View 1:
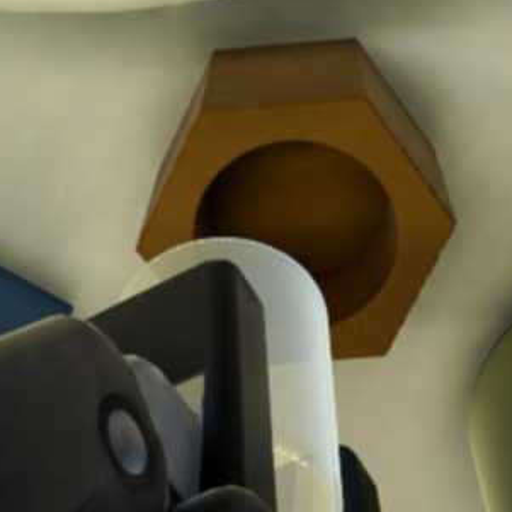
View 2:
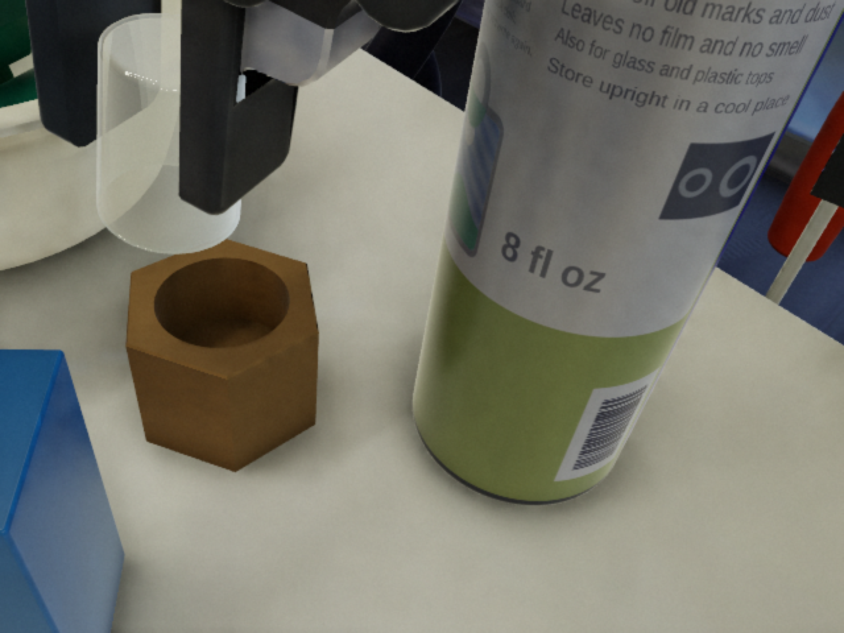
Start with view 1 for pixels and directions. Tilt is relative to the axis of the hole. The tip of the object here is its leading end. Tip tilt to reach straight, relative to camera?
7.5° away from the camera.

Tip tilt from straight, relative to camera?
7.5° toward the camera.

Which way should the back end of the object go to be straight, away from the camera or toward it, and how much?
Toward the camera, 7.5 degrees.

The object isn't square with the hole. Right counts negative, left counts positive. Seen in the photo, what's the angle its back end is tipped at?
-4.9°

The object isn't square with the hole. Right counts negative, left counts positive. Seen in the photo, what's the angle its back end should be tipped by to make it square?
4.9°

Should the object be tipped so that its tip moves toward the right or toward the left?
Its tip should move toward the right.

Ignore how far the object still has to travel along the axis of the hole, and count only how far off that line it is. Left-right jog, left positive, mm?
-8.4 mm
